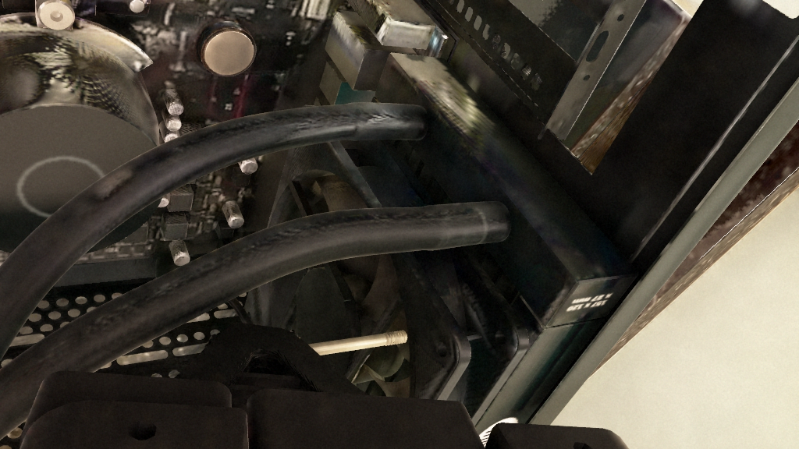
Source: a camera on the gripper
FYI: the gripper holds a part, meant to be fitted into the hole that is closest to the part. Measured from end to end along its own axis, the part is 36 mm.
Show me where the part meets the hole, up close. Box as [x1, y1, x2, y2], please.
[280, 220, 450, 390]
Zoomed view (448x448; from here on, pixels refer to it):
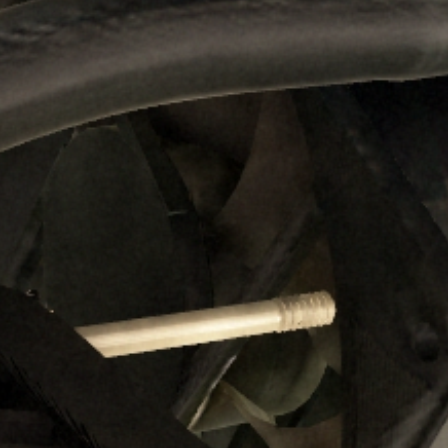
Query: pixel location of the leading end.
(329, 307)
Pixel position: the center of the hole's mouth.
(426, 342)
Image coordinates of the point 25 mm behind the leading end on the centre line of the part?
(103, 340)
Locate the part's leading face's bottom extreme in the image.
(332, 324)
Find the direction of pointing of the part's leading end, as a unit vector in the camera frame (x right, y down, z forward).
[0.86, -0.04, 0.51]
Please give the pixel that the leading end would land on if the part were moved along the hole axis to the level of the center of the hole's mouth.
(402, 294)
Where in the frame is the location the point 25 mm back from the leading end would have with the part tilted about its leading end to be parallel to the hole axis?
(107, 345)
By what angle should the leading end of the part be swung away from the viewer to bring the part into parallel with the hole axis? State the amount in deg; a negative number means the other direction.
1
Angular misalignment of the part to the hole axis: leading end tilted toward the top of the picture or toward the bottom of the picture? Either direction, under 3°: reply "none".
none
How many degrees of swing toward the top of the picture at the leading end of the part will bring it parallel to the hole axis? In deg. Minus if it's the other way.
1
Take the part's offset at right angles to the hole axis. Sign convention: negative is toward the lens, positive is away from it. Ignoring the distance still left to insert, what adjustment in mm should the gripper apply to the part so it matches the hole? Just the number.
-2.7
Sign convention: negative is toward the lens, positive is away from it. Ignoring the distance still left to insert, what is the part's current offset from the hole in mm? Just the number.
2.7
